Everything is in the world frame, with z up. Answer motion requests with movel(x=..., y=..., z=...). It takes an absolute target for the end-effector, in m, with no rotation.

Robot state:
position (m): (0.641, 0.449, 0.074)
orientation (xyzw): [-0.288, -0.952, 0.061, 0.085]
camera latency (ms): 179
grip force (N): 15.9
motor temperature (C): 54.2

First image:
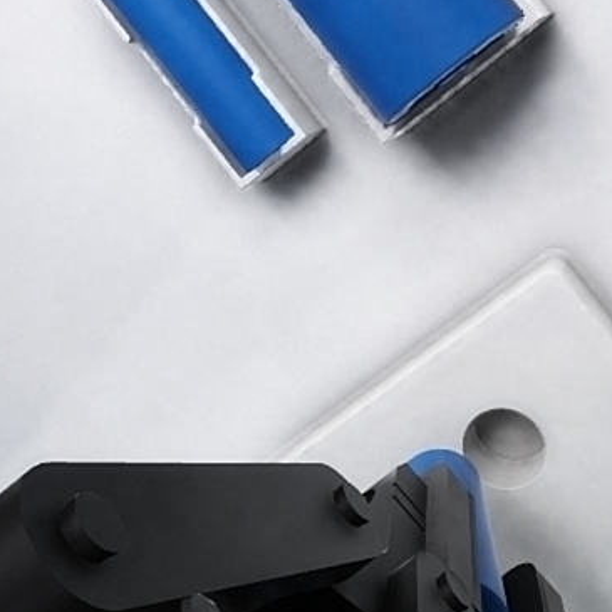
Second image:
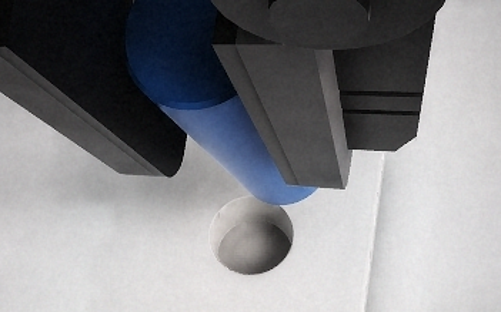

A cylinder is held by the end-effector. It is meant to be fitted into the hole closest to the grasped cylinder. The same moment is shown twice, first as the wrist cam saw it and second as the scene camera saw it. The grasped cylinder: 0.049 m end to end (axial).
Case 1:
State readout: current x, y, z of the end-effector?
(0.641, 0.449, 0.074)
